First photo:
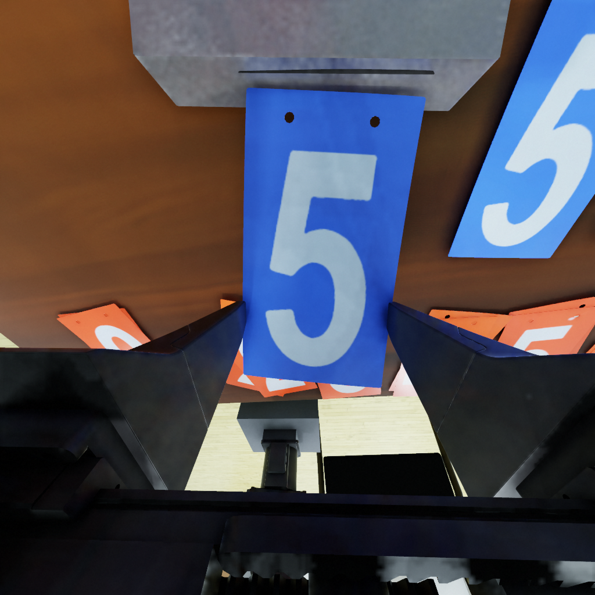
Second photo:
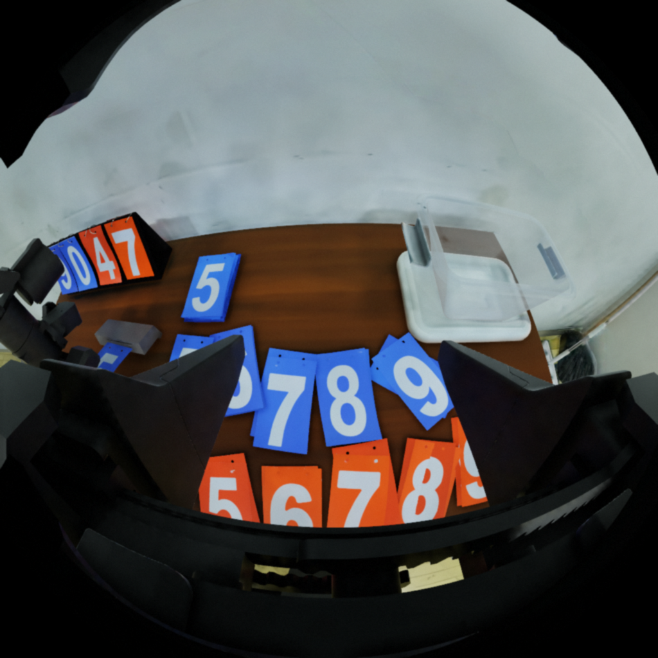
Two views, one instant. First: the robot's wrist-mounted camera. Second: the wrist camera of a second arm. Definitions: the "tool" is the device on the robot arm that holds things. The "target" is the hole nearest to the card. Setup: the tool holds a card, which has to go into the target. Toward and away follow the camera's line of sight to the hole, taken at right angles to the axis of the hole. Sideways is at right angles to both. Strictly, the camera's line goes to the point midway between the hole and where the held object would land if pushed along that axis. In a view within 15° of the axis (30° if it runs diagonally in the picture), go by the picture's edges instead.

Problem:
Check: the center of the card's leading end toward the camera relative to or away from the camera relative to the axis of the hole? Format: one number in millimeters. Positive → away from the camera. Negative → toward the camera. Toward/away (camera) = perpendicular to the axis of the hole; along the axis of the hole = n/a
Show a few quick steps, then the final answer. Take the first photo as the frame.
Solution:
The first photo: leading end at (334, 89), hole at (334, 71)
The second photo: leading end at (119, 344), hole at (118, 341)
Let g be the gap along the axis, d the offset away from the first photo's camera, and s the offset to the right in the first photo
s ≈ 0.4 mm
In the first photo it looks 5.4 mm out along the axis: 0.79 g + 0.61 d = 5.4
In the second photo it looks 5.2 mm across the axis (down is positive): 0.87 d + 0.49 s = 5.2
Solving: g = 2.4 mm, d = 5.8 mm
So: 5.8
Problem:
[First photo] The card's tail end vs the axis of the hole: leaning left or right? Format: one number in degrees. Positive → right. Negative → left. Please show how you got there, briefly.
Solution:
Leading end at (334, 89)
50 mm back along its center line: (325, 211)
If it were straight, that would be at (326, 211)
The difference has a component of 1.4 px left
At about 2.1 px/mm, that's 1.4 / 2.1 = 0.7 mm
Its tail end leans asin(0.7 / 50) = 1° that way, so its leading end points right
So: -1
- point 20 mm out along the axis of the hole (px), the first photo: (331, 127)
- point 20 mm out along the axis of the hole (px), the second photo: (112, 349)
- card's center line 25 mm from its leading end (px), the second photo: (111, 354)
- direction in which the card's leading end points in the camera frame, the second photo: [0.13, -0.63, 0.76]
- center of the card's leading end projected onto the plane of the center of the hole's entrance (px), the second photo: (120, 344)
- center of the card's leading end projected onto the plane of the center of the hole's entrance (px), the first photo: (334, 83)
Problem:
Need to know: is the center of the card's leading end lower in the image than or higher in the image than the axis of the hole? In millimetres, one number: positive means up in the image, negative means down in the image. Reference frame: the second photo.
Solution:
-5.2
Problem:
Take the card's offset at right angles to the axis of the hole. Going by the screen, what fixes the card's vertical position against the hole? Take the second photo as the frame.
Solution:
Bring it higher
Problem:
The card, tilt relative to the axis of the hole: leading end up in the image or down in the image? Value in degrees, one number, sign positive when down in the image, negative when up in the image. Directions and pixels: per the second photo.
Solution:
0
